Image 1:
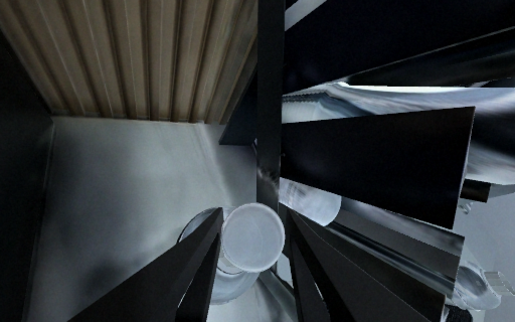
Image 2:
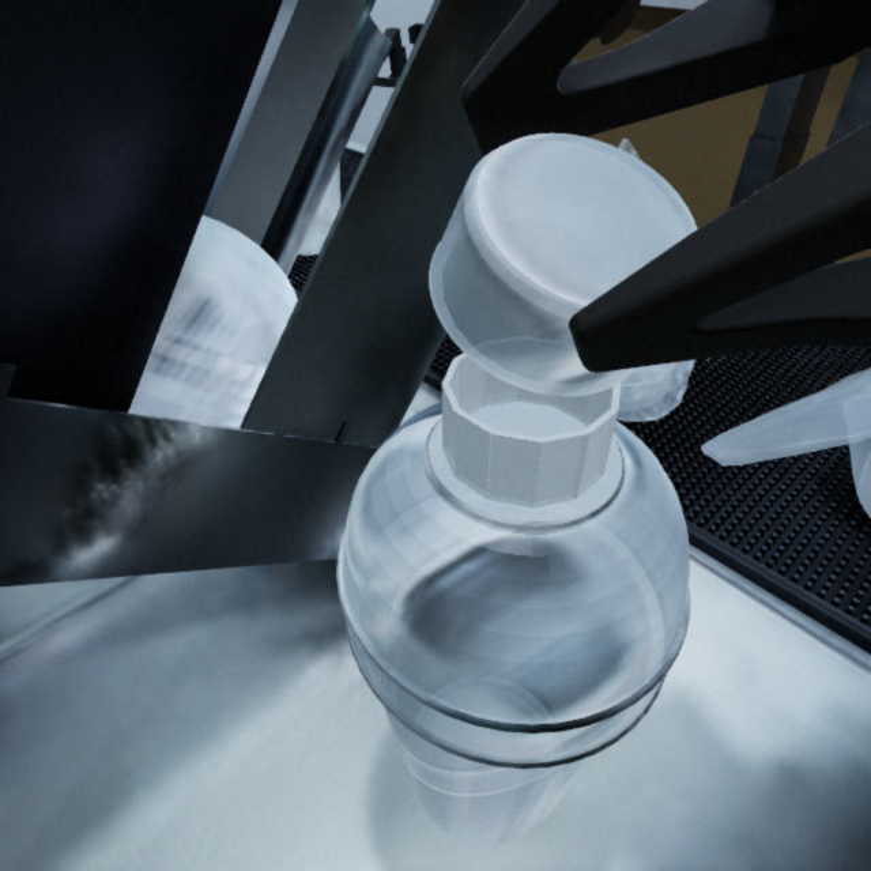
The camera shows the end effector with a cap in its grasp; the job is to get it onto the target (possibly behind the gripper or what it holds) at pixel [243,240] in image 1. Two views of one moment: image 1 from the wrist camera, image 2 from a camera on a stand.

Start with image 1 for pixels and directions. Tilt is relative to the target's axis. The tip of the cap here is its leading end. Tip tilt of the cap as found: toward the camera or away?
As found, the tip is tilted 24° away from the camera.
